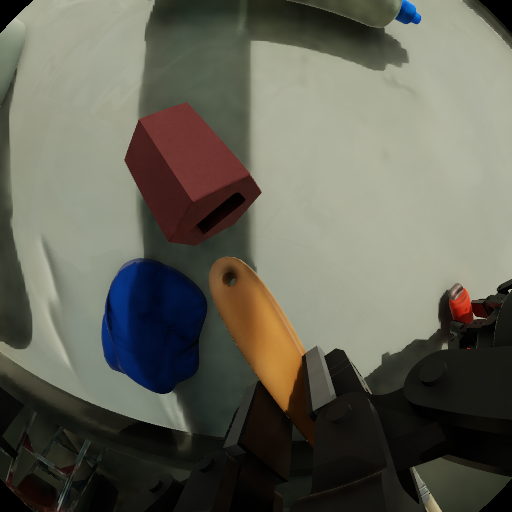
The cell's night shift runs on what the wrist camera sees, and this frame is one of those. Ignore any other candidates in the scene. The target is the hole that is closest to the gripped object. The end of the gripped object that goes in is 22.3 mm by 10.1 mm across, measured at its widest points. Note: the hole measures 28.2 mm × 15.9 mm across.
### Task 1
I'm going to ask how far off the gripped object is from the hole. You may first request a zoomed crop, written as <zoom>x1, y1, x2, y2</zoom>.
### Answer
<zoom>140, 180, 410, 450</zoom>
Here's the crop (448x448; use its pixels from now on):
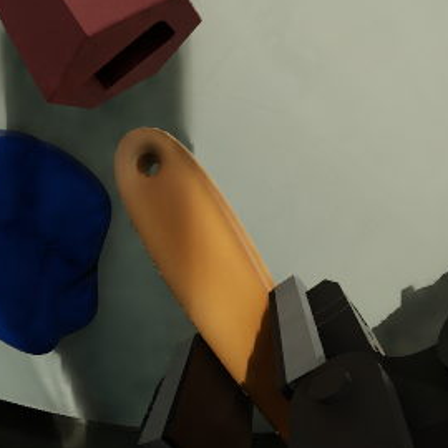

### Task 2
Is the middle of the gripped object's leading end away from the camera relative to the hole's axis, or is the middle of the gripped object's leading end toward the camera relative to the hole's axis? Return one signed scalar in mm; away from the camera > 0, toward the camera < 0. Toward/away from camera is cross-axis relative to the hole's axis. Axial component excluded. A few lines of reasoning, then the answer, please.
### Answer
Leading end at (133, 135), hole at (130, 58)
Gap along the axis ≈ 18.4 mm
Pushed straight in, it lands at (98, 82)
Its miss has a component of 1.8 px away from the camera
Scale that way ≈ 1.31 px/mm
Offset = 1.8 / 1.31 = 1.4 mm
=> 1.4

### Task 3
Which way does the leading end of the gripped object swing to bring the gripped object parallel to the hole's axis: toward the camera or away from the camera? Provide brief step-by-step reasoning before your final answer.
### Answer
If it were straight, the gripped object would be seen about 78° from end-on
It's seen about 61° from end-on
Its tail end leans 78 - 61 = 17° toward the camera, so its leading end points away from the camera
=> toward

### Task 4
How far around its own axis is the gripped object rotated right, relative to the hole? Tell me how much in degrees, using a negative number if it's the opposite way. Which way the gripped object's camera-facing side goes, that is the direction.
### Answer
7

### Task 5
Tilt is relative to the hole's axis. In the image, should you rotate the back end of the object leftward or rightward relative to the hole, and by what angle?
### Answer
Rightward, 3°

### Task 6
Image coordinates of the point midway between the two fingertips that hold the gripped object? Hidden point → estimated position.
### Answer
(261, 353)

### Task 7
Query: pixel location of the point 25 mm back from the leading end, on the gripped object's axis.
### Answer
(179, 213)

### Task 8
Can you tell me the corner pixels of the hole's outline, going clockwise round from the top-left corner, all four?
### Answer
(79, 86), (161, 17), (177, 33), (104, 92)

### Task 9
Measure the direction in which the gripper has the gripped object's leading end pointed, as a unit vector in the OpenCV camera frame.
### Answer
[-0.50, -0.74, 0.44]

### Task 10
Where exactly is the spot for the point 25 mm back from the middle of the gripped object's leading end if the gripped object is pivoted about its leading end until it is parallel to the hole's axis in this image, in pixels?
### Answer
(187, 212)

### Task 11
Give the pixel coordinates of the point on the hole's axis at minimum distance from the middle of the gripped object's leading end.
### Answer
(167, 110)
